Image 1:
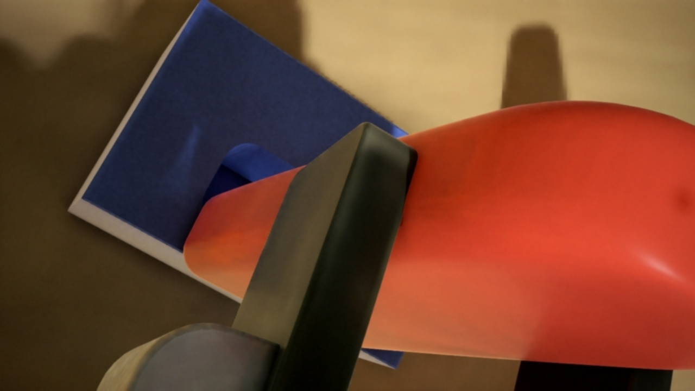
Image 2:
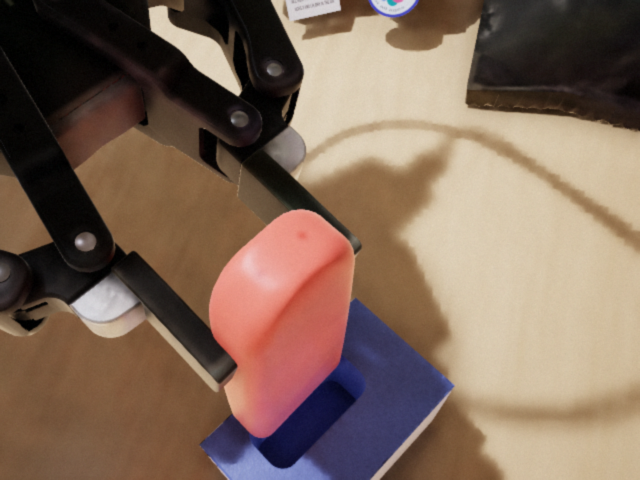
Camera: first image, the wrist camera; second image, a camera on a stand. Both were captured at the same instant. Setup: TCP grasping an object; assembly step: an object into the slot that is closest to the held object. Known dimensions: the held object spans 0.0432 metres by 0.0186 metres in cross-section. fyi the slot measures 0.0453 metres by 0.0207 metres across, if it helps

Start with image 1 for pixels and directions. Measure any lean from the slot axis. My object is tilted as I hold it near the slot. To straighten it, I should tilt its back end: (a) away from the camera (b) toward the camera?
b

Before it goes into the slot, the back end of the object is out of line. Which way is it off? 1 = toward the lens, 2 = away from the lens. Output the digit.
2

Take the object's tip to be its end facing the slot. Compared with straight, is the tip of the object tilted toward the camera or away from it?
The tip is tilted 3° toward the camera.

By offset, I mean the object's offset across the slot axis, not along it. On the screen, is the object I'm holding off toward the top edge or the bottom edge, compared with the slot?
bottom

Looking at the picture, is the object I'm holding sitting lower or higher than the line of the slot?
lower

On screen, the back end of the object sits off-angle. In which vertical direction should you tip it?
Down

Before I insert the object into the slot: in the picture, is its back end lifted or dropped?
Lifted

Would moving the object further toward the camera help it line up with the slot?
No

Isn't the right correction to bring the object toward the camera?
No

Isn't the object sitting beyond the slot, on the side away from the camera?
No
